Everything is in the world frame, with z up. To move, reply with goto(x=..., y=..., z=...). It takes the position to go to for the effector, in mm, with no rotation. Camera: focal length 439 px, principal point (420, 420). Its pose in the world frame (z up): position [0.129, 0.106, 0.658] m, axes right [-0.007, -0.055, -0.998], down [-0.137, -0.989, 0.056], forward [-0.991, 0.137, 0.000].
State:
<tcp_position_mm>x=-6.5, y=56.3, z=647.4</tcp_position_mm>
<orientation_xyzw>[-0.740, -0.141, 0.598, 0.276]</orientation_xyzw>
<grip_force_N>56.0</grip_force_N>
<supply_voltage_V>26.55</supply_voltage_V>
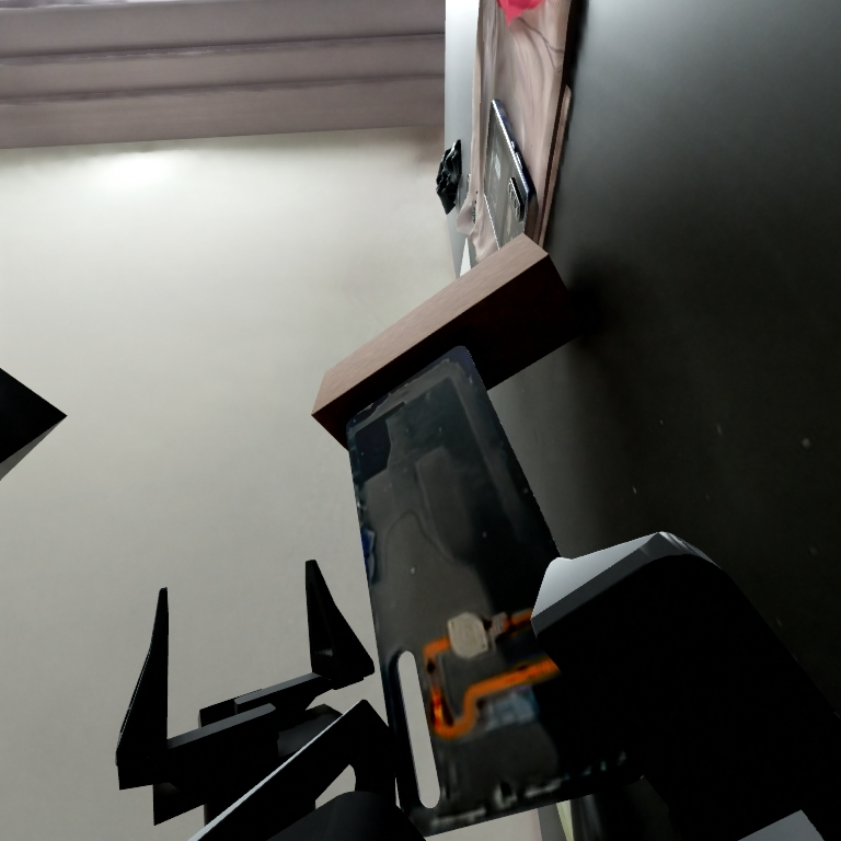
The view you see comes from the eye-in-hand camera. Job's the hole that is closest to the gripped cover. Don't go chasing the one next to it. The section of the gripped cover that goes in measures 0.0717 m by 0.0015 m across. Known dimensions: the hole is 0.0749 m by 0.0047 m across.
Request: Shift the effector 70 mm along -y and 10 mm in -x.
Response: goto(x=-16.5, y=-13.7, z=647.4)

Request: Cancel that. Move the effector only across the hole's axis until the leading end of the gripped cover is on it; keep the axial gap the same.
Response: goto(x=-4.5, y=58.6, z=643.2)

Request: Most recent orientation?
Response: [-0.740, -0.141, 0.598, 0.276]
